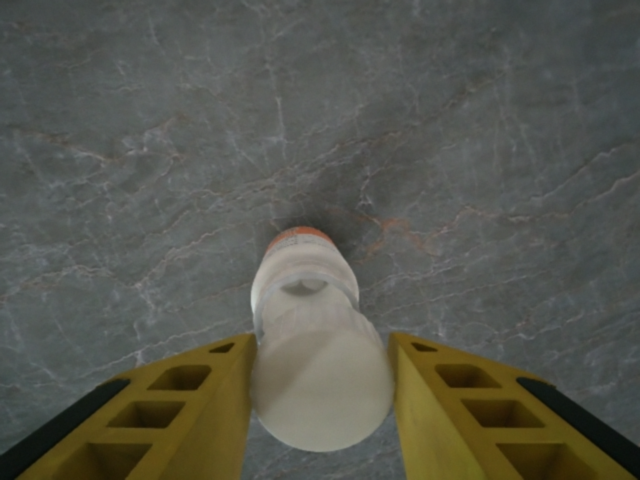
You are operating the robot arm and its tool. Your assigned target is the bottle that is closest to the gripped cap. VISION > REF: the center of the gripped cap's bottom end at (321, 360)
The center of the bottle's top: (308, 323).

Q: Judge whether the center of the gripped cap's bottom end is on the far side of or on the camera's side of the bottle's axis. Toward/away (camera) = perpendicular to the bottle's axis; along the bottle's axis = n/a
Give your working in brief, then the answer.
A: Leading end at (321, 360), bottle at (308, 323)
Gap along the axis ≈ 2.7 mm
Pushed straight on, it lands at (320, 355)
Its miss has a component of 33.0 px away from the camera
Scale that way ≈ 2.74 px/mm
Offset = 33.0 / 2.74 = 12.0 mm
Answer: Far side
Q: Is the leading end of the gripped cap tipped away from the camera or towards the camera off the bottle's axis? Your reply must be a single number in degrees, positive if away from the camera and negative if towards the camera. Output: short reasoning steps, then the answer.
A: If it were straight, the gripped cap would be seen about 33° from end-on
It's seen about 34° from end-on
Its tail end leans 34 - 33 = 1° away from the camera, so its leading end points towards the camera
Answer: -1
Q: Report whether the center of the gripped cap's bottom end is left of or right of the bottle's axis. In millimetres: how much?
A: 2.9 mm right
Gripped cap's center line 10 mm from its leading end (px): (322, 380)
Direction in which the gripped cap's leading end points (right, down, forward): [-0.02, -0.19, 0.98]
